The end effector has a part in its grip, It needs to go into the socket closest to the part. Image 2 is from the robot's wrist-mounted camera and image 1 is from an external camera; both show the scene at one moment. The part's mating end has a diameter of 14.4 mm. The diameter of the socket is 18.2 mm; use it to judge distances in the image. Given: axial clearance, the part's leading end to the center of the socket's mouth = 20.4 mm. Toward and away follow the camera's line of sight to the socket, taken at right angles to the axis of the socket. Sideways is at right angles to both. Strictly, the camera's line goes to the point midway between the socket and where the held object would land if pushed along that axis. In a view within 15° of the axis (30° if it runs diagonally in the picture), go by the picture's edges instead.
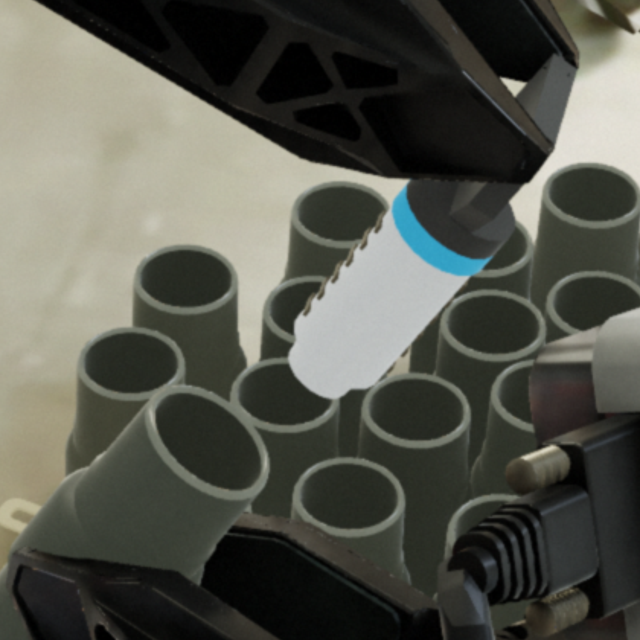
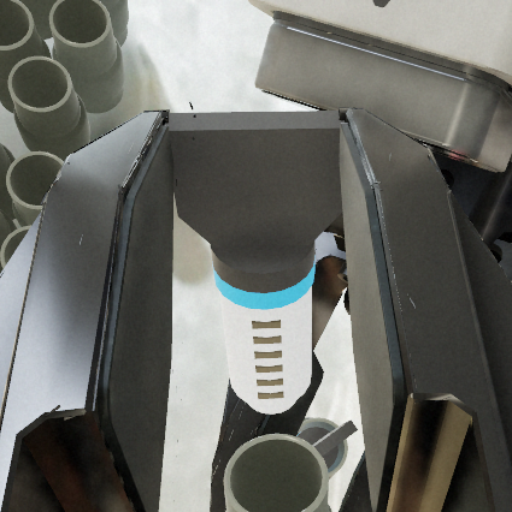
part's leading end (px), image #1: (317, 371)
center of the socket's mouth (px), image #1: (210, 438)
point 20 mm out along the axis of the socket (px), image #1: (283, 351)
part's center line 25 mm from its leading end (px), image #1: (416, 258)
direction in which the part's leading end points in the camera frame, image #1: [-0.55, 0.63, 0.54]
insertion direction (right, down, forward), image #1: [-0.54, 0.64, 0.55]
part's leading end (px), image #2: (271, 392)
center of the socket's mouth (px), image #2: (276, 475)
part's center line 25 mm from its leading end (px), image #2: (266, 297)
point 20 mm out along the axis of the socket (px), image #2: (273, 418)
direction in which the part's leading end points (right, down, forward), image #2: [-0.04, 0.65, 0.76]
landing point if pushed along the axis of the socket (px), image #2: (274, 451)
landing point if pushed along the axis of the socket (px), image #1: (242, 459)

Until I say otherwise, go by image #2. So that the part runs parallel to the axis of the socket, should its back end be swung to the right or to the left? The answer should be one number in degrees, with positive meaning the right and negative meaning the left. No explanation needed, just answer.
0

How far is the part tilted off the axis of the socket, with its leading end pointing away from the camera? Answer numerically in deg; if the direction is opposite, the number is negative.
-1

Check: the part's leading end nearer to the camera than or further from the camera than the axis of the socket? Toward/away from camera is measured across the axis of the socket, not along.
further

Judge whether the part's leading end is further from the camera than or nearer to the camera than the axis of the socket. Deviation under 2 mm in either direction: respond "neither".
further

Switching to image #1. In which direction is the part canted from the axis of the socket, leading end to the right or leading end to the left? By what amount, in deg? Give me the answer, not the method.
left, 1 degree
